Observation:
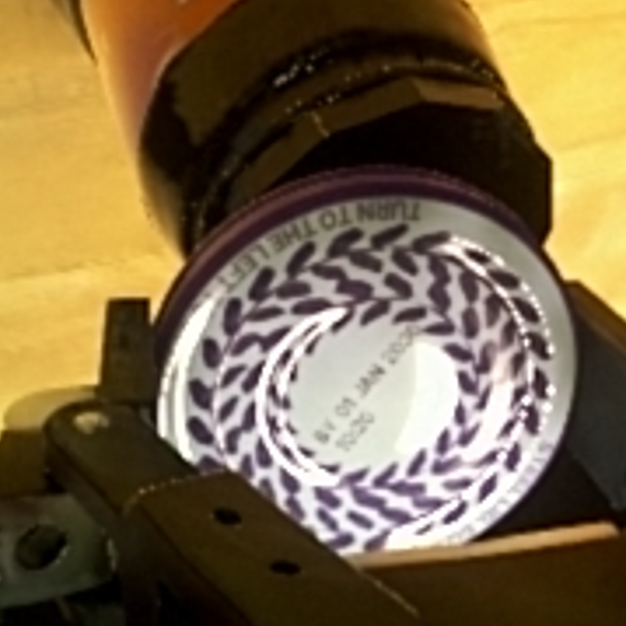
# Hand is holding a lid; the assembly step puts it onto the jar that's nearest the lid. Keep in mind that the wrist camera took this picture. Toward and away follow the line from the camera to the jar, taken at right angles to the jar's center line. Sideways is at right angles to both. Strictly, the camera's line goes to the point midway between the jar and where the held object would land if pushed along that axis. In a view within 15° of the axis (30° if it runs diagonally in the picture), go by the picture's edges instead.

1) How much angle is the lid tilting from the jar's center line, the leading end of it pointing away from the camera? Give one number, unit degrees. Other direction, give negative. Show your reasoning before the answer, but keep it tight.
If it were straight, the lid would be seen about 53° from end-on
It's seen about 28° from end-on
Its back end leans 53 - 28 = 25° towards the camera, so its leading end points away from the camera
So: +25
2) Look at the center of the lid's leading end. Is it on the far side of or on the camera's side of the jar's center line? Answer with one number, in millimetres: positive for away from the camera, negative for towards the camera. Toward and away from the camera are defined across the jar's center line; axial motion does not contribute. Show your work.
Leading end at (362, 375), jar at (396, 257)
Gap along the axis ≈ 15.9 mm
Pushed straight on, it lands at (328, 306)
Its miss has a component of 10.4 px away from the camera
Scale that way ≈ 4.06 px/mm
Offset = 10.4 / 4.06 = 2.6 mm
So: +2.6
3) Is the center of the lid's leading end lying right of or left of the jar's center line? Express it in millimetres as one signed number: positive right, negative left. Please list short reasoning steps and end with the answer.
Leading end at (362, 375), jar at (396, 257)
Gap along the axis ≈ 15.9 mm
Pushed straight on, it lands at (328, 306)
Its miss has a component of 82.7 px left
Scale that way ≈ 6.22 px/mm
Offset = 82.7 / 6.22 = 13.3 mm
So: -13.3
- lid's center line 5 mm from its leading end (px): (369, 389)
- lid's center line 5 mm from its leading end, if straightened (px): (374, 399)
